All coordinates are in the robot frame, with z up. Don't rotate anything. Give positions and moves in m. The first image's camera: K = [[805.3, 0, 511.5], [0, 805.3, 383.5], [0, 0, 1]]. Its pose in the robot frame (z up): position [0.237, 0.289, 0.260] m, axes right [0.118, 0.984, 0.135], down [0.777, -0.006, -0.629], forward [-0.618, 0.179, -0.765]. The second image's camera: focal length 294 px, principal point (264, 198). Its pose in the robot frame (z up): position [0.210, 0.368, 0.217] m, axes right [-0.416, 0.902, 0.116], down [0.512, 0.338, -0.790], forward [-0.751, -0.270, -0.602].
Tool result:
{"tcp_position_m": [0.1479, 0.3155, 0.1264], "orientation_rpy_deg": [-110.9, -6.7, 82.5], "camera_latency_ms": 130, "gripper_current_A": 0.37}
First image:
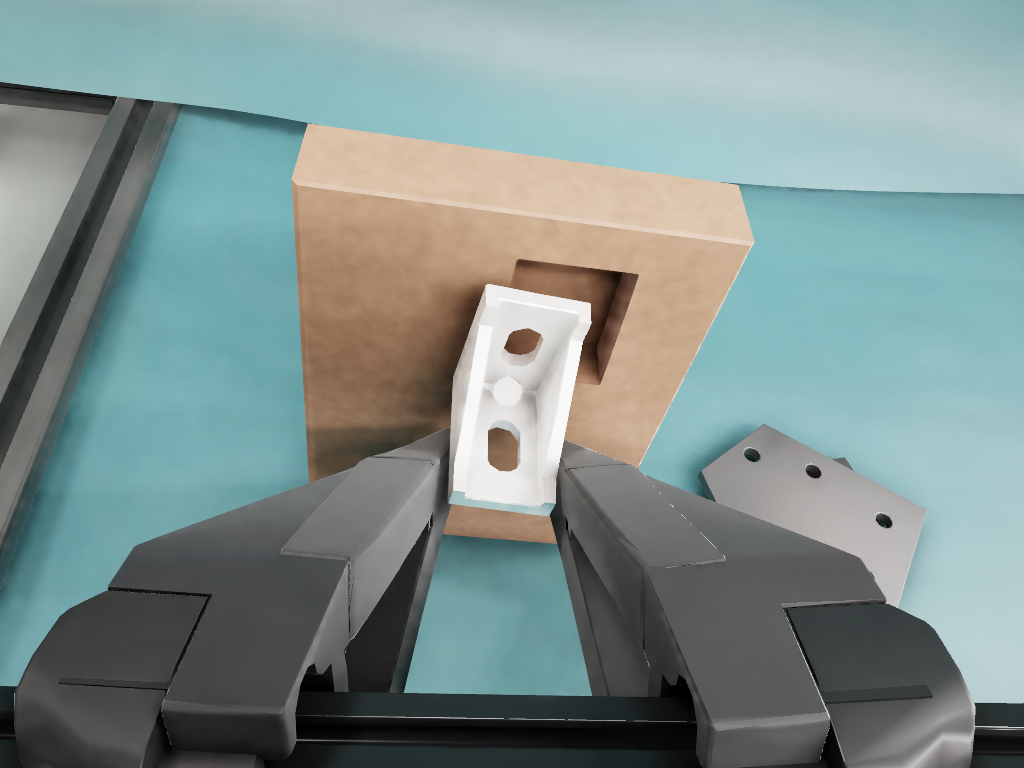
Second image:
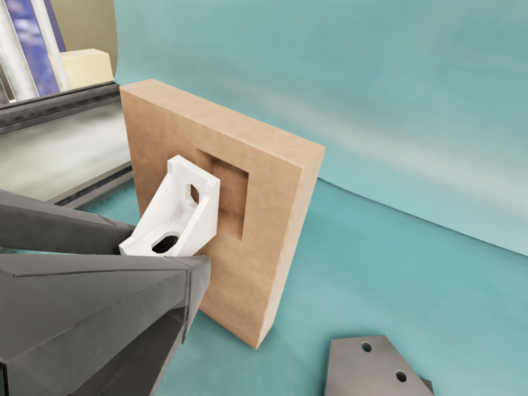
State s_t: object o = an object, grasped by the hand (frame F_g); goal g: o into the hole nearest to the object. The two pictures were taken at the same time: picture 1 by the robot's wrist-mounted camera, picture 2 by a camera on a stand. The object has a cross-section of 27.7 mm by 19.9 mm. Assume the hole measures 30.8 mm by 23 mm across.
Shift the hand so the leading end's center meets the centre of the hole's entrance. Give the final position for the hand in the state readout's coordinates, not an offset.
[0.1458, 0.3233, 0.1282]
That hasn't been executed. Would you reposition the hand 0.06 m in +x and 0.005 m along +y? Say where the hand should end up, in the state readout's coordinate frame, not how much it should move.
[0.2079, 0.3205, 0.1264]
